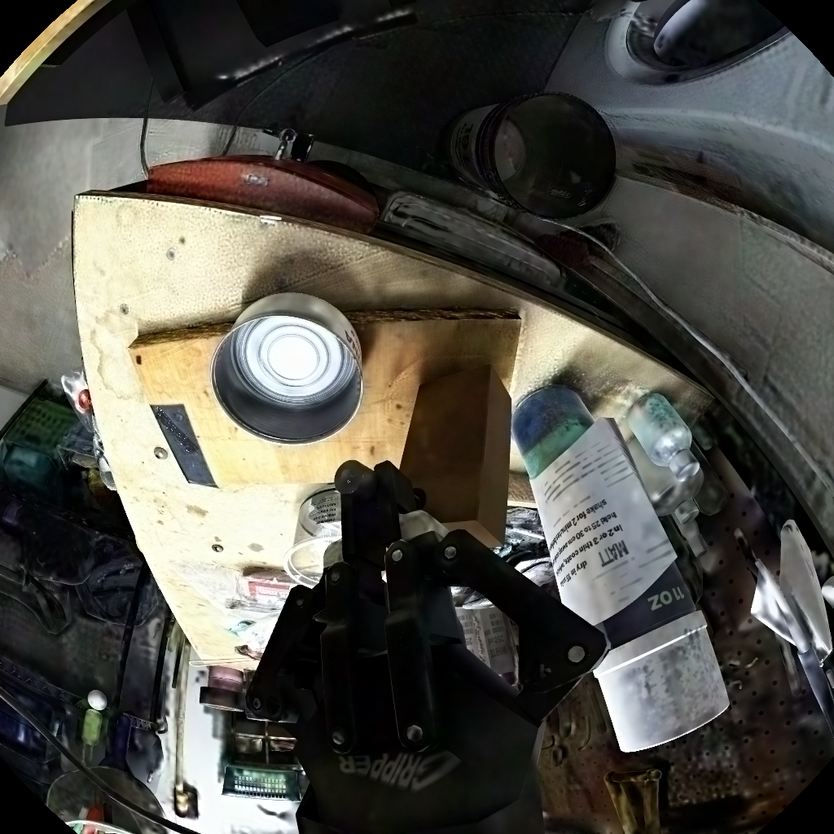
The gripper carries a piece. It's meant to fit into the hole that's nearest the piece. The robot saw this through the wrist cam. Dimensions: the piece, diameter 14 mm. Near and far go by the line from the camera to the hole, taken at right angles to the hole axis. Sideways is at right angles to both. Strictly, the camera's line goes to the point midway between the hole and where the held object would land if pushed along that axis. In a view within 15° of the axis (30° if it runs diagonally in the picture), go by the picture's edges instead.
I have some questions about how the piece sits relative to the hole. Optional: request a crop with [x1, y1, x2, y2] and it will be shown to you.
[330, 440, 490, 600]
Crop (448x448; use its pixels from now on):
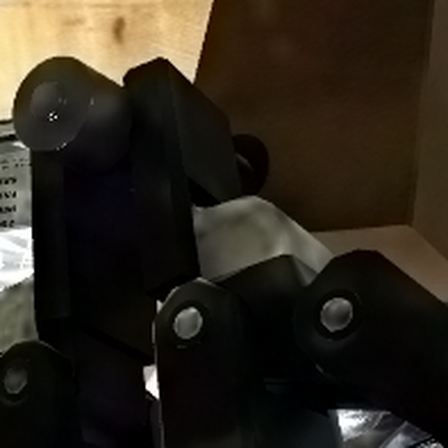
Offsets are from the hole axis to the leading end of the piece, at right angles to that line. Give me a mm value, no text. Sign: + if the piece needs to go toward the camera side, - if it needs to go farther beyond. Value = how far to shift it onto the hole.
-6.5
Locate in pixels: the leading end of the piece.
x=222, y=192
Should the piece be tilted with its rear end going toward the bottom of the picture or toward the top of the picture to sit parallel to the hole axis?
up
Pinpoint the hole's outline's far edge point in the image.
x=205, y=154
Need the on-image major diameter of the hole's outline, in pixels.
91 px
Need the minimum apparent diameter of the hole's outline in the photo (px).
65 px
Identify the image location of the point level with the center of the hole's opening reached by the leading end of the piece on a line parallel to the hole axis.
x=238, y=205
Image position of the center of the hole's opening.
x=230, y=173
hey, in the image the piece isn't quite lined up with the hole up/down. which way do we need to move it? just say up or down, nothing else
up
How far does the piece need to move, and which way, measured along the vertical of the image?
3.4 mm toward the top
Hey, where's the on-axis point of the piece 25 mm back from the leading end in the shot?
x=144, y=152
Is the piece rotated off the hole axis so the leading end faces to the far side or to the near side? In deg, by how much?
far side, 12.2°
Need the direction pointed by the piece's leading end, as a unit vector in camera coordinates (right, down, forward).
[0.46, 0.44, 0.77]
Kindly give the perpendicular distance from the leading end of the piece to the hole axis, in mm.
7.3 mm
